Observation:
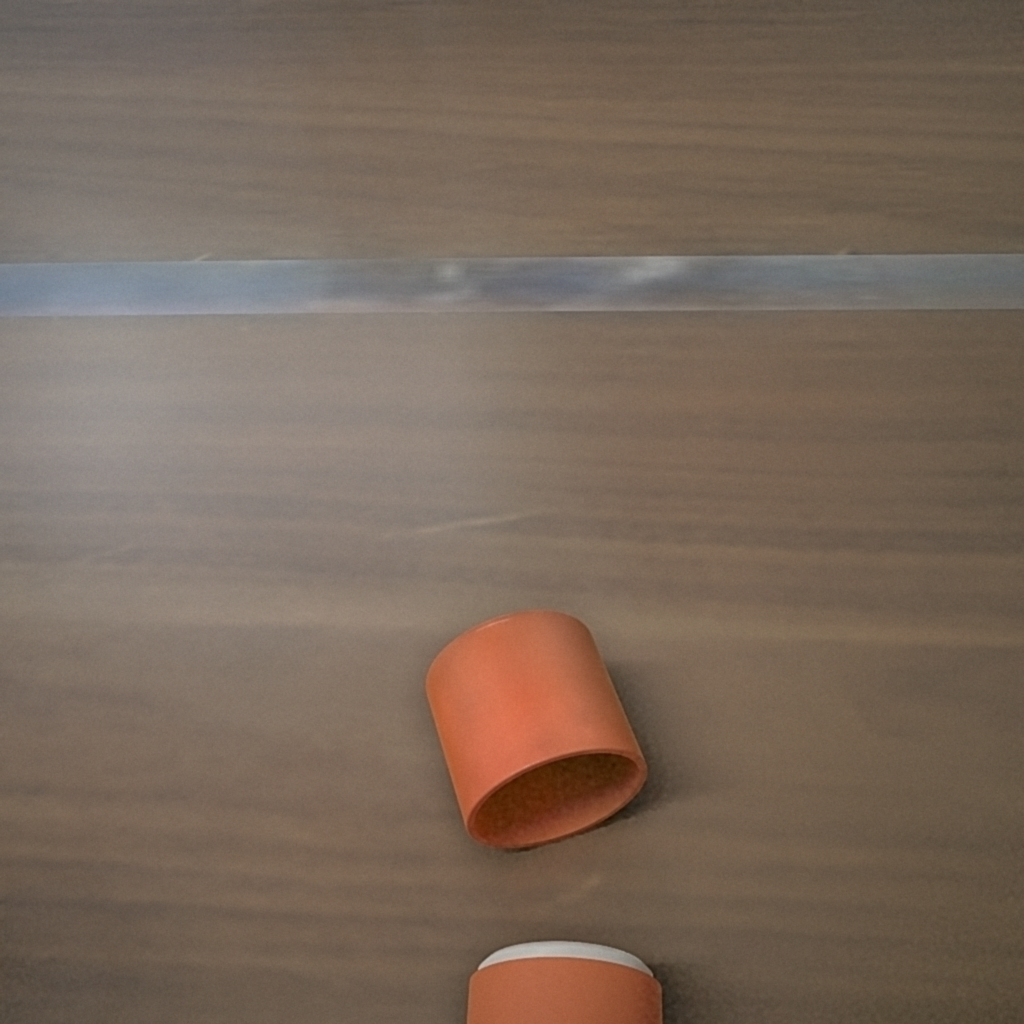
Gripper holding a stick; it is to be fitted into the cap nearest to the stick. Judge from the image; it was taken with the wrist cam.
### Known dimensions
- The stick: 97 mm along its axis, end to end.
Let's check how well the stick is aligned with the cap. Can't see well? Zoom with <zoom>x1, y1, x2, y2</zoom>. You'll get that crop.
<zoom>250, 544, 730, 1024</zoom>
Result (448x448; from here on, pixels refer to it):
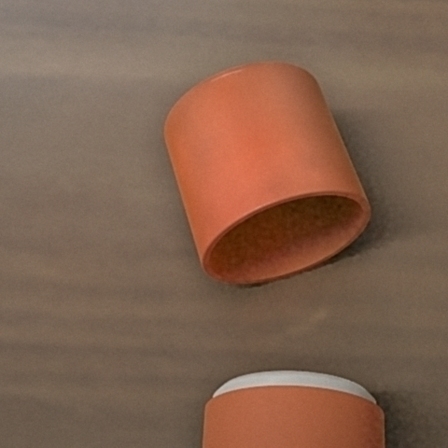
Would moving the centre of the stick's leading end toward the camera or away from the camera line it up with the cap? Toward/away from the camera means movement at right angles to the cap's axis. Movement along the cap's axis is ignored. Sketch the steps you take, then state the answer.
Leading end at (294, 395), cap at (287, 239)
Gap along the axis ≈ 22.6 mm
Pushed straight in, it lands at (247, 251)
Its miss has a component of 2.9 px toward the camera
Scale that way ≈ 2.74 px/mm
Offset = 2.9 / 2.74 = 1.1 mm
=> away
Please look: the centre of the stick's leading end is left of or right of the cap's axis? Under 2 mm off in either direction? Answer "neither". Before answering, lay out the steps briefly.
Leading end at (294, 395), cap at (287, 239)
Gap along the axis ≈ 22.6 mm
Pushed straight in, it lands at (247, 251)
Its miss has a component of 42.0 px left
Scale that way ≈ 6.56 px/mm
Offset = 42.0 / 6.56 = 6.4 mm
=> left
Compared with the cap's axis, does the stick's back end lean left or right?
left
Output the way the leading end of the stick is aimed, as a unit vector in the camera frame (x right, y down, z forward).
[0.05, -0.79, 0.61]
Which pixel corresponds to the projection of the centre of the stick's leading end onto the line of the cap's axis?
(338, 381)
